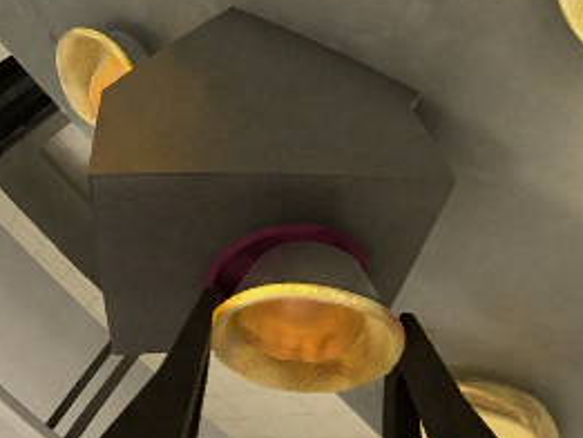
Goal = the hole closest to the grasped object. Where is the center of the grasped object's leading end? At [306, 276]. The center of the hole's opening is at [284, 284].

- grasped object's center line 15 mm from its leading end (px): [305, 321]
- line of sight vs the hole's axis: 52.9 degrees
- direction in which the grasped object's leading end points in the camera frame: [0.01, -0.81, 0.59]
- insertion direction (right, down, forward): [-0.22, -0.78, 0.58]
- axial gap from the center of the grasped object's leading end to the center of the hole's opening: 5.7 mm
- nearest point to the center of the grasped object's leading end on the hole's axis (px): [288, 299]
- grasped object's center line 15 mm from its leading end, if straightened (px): [318, 319]
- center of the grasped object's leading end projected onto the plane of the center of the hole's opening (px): [302, 260]
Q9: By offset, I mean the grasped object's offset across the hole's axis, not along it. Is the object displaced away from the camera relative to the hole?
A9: No
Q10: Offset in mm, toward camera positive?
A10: 9.0 mm
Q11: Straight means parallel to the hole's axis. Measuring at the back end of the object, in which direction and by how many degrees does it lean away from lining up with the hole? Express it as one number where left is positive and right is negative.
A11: +13.1°
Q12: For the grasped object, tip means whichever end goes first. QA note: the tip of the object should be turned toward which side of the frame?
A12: Left
